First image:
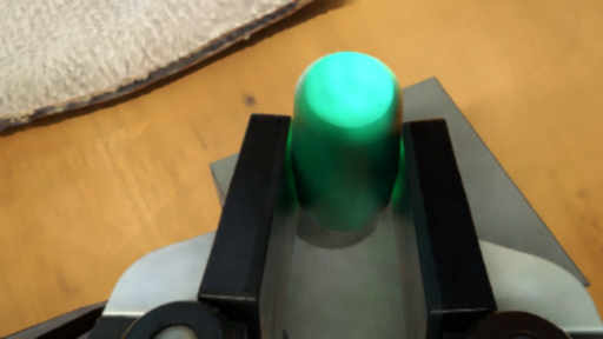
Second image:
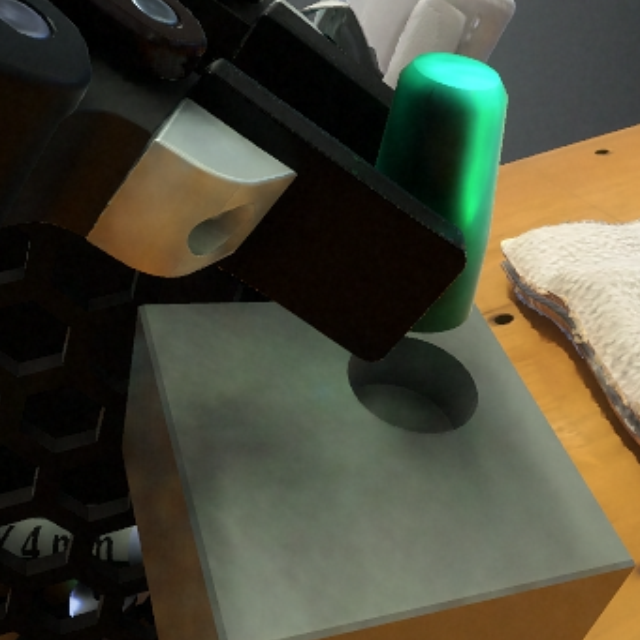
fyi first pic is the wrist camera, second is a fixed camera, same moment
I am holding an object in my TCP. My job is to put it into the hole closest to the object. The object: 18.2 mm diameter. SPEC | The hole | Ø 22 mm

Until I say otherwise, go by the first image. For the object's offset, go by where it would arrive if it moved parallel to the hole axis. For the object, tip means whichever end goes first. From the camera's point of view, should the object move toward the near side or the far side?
Toward the far side.
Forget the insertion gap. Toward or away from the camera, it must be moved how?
Away from the camera
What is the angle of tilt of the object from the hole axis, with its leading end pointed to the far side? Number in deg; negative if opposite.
6
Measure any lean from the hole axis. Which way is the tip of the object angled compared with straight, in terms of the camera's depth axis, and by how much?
Away from the camera, 6°
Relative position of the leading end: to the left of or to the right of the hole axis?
right
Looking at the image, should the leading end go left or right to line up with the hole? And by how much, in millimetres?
left, 2 mm
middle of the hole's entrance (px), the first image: [332, 201]
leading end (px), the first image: [343, 184]
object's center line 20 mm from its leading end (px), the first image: [351, 135]
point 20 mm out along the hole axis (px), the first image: [338, 154]
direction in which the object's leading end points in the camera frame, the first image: [0.01, 0.40, 0.92]
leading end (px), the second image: [413, 294]
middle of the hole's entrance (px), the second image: [413, 382]
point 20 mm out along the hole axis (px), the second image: [451, 285]
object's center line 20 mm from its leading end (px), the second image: [439, 174]
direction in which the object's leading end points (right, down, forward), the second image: [-0.22, 0.78, 0.58]
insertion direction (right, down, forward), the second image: [-0.32, 0.75, 0.58]
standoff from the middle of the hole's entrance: 17 mm
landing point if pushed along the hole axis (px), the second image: [383, 378]
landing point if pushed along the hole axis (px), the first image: [337, 222]
